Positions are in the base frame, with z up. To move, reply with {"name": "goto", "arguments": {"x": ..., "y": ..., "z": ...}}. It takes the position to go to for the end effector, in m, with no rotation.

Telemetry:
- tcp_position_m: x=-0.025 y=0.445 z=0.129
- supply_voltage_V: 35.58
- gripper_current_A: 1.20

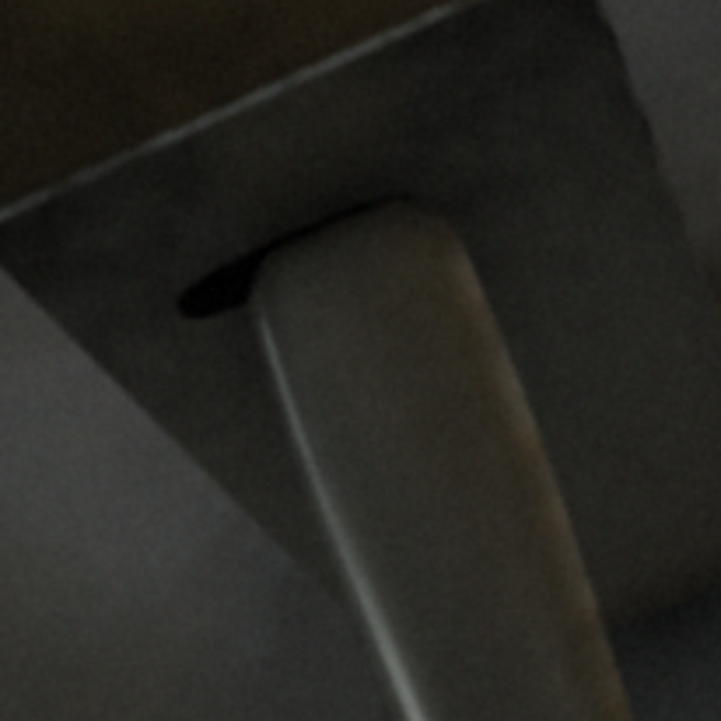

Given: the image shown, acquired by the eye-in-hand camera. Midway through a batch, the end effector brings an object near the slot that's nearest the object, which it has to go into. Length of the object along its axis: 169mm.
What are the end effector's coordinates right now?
x=-0.025 y=0.445 z=0.129
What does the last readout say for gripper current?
1.20 A
